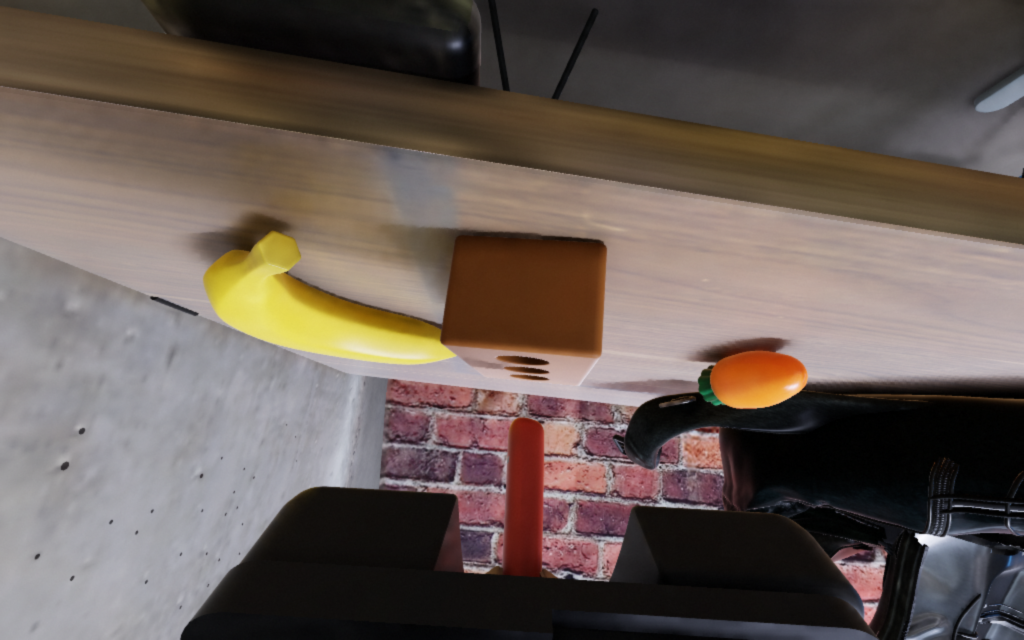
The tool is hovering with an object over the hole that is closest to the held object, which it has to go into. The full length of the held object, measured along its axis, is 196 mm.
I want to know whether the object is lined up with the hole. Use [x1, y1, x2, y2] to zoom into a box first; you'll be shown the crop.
[410, 320, 690, 600]
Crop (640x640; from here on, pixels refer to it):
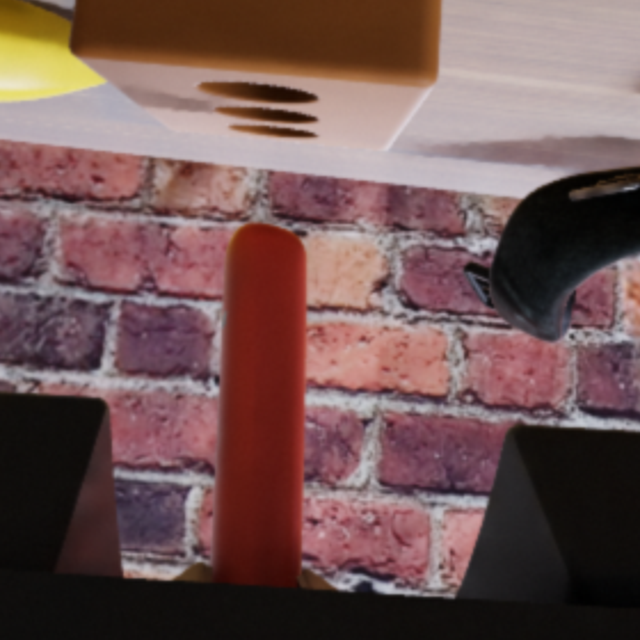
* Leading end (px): [266, 232]
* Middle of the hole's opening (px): [265, 114]
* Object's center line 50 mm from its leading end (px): [232, 525]
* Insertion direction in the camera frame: [0.10, -0.96, 0.25]
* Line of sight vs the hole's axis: 82 degrees
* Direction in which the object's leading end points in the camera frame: [0.13, -0.72, 0.68]
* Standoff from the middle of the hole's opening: 0.0220 m
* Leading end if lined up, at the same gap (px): [254, 231]
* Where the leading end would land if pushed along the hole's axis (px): [277, 115]
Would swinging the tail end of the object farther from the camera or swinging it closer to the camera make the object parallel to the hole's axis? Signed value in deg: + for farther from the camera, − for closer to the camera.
+29
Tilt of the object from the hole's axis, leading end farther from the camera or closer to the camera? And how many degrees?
Farther, 29 degrees
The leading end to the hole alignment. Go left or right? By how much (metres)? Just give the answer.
Left, 0.0022 m
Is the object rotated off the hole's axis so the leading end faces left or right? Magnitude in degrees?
Right, 1 degree
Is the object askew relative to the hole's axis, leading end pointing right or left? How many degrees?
Right, 1 degree
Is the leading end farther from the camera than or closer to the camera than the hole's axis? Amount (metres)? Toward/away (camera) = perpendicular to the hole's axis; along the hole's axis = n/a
Hard to tell from this view: somewhere between 0.0070 m closer and 0.0070 m farther. A closer look or another angle would help.
